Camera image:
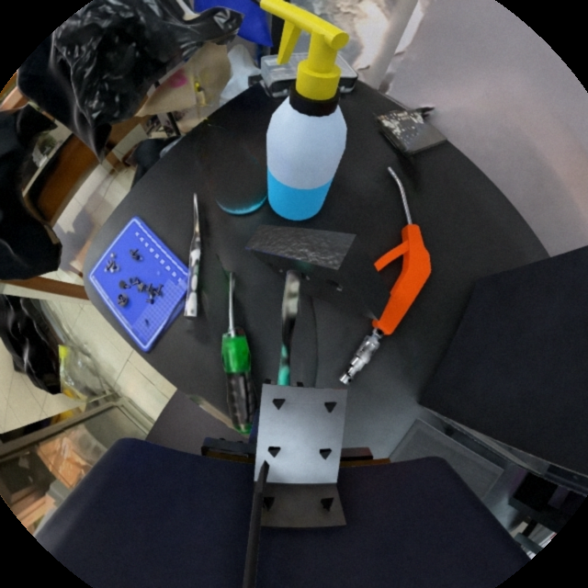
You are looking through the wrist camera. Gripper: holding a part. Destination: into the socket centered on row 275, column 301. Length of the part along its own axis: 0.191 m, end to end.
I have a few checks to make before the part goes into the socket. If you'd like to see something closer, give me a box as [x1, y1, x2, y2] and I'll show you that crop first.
[230, 210, 330, 310]
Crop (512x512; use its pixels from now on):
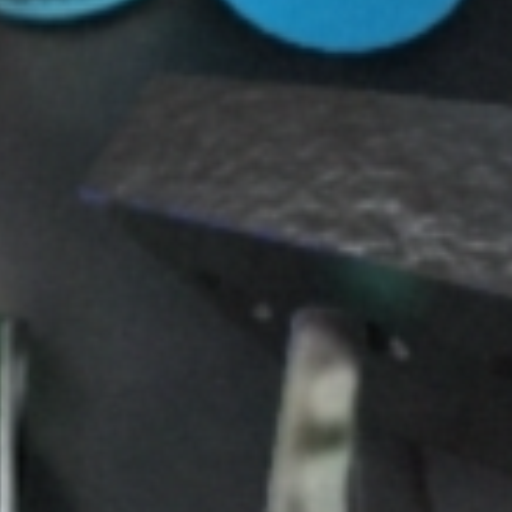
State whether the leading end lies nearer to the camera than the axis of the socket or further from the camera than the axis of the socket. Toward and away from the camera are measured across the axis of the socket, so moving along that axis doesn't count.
nearer
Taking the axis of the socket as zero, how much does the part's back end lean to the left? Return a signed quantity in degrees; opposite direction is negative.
-22
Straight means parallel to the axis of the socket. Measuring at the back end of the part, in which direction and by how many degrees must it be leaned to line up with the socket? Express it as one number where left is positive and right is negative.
+22°
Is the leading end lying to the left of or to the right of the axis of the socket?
left
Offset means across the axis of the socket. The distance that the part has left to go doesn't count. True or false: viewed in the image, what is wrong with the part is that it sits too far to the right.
False
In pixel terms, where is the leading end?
(330, 316)
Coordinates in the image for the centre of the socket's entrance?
(366, 334)
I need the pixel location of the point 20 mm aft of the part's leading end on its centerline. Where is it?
(313, 446)
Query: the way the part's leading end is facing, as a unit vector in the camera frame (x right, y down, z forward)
[0.13, -0.97, 0.19]
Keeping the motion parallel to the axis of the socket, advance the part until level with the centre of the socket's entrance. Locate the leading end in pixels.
(343, 293)
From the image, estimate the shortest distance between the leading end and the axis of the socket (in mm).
16.6 mm
